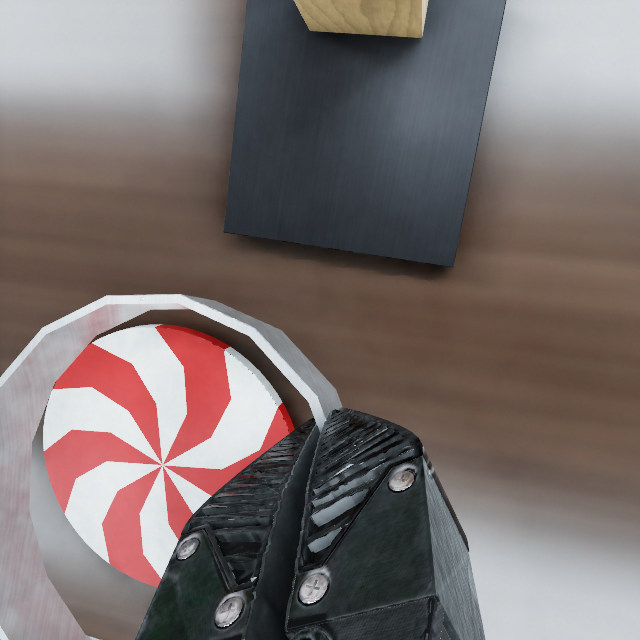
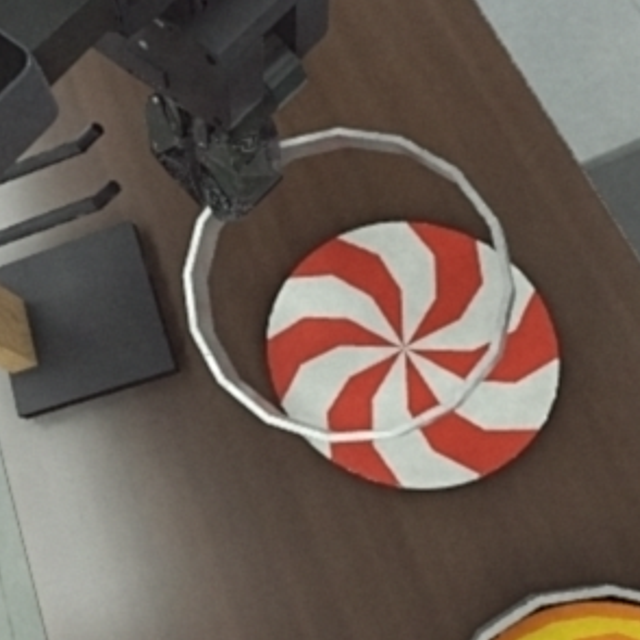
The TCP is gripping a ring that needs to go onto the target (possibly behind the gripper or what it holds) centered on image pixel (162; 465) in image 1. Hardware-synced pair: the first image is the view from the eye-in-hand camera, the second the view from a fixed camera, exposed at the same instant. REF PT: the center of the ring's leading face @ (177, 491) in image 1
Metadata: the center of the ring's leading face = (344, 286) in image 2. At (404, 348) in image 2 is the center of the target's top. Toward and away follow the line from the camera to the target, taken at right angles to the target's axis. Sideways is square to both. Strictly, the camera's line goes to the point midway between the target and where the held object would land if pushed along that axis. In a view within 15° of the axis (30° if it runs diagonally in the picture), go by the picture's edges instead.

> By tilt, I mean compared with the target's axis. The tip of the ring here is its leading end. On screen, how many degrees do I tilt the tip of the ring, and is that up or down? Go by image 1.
10.8°, up
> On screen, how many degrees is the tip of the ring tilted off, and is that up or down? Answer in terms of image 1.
10.8°, down
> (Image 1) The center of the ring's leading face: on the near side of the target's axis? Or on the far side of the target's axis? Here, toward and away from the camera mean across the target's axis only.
near side
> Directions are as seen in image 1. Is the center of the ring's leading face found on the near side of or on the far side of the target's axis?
near side
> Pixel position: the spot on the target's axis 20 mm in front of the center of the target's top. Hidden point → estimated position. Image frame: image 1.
(137, 486)
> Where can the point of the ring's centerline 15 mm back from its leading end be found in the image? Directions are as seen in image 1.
(152, 505)
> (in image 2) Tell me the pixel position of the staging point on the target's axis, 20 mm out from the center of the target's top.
(403, 340)
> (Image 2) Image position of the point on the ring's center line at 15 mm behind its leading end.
(337, 282)
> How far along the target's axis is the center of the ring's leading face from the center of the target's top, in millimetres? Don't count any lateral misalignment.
40 mm
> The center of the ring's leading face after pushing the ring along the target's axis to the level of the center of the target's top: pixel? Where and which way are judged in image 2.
(349, 305)
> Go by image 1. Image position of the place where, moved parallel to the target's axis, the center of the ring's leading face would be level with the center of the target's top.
(222, 446)
